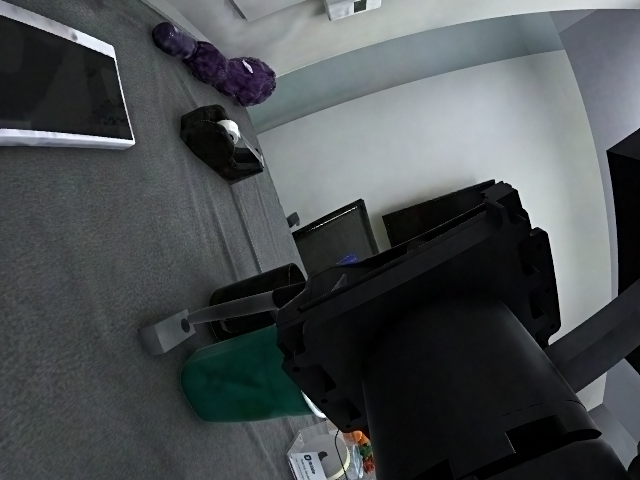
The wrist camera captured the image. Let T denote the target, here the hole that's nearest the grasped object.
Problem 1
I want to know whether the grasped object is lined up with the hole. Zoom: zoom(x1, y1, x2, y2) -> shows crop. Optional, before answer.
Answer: zoom(150, 260, 250, 360)
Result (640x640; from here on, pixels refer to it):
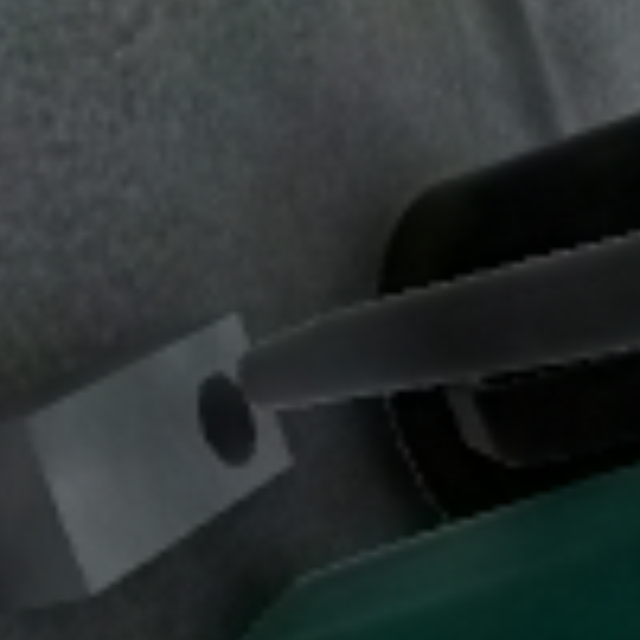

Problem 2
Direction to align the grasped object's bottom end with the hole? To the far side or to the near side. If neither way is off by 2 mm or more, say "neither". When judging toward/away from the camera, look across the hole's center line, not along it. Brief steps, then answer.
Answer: Leading end at [259, 378], hole at [227, 419]
Gap along the axis ≈ 10.3 mm
Pushed straight in, it lands at [202, 393]
Its miss has a component of 16.8 px to the near side
Scale that way ≈ 4.03 px/mm
Offset = 16.8 / 4.03 = 4.2 mm
=> Far side

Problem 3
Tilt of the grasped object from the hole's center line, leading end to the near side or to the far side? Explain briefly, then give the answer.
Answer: If it were straight, the grasped object would be seen about 56° from end-on
It's seen about 35° from end-on
Its back end leans 56 - 35 = 21° to the near side, so its leading end points to the far side
=> Far side

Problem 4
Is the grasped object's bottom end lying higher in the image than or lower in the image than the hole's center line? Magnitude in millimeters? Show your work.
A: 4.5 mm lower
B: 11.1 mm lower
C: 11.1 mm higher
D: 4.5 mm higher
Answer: Leading end at [259, 378], hole at [227, 419]
Gap along the axis ≈ 10.3 mm
Pushed straight in, it lands at [202, 393]
Its miss has a component of 31.9 px toward the top of the picture
Scale that way ≈ 7.13 px/mm
Offset = 31.9 / 7.13 = 4.5 mm
=> D
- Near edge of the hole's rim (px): [200, 426]
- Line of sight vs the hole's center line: 54 deg
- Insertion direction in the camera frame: [-0.94, 0.31, 0.16]
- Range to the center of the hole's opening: 31.1 cm
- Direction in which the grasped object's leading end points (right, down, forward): [-0.81, 0.31, 0.50]
